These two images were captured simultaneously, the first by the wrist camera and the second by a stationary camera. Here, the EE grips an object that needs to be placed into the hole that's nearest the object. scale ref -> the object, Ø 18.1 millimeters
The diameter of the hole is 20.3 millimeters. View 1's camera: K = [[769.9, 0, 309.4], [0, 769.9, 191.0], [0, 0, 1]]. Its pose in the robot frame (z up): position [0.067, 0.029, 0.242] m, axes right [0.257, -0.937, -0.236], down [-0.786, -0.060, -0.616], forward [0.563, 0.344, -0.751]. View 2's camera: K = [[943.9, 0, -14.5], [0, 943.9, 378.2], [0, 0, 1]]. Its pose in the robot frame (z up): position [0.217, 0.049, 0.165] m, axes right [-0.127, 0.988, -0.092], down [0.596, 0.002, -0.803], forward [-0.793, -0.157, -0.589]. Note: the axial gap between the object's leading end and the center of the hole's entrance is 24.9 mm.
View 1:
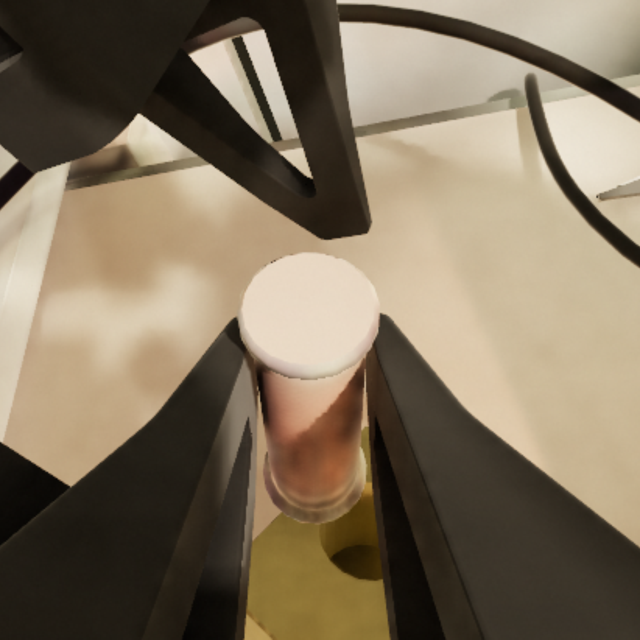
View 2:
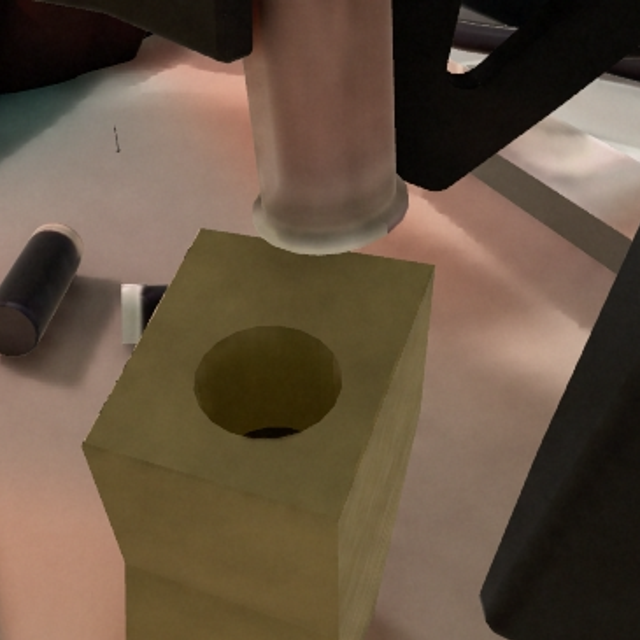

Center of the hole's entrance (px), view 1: (369, 528)
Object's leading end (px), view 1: (314, 472)
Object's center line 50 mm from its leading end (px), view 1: (308, 317)
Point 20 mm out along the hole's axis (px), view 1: (374, 473)
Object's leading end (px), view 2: (329, 213)
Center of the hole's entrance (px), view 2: (266, 379)
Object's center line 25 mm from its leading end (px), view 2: (313, 22)
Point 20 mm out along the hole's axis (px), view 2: (256, 285)
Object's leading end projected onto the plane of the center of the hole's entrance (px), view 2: (331, 340)
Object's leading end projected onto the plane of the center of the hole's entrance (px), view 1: (314, 542)
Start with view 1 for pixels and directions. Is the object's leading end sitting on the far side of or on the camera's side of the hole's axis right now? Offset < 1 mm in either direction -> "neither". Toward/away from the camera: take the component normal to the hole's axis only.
Camera's side
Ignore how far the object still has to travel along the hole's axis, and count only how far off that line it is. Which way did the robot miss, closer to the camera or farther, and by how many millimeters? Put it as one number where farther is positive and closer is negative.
-3.6 mm
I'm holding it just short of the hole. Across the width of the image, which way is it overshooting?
To the left.
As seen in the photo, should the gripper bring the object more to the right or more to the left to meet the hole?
It should bring it more to the right.
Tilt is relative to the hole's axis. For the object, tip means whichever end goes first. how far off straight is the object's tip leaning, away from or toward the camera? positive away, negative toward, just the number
+9.2°
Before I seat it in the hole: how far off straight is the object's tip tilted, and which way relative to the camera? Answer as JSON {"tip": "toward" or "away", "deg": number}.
{"tip": "away", "deg": 9.2}
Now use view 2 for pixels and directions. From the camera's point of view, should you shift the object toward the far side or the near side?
The near side
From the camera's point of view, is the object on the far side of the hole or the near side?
The far side
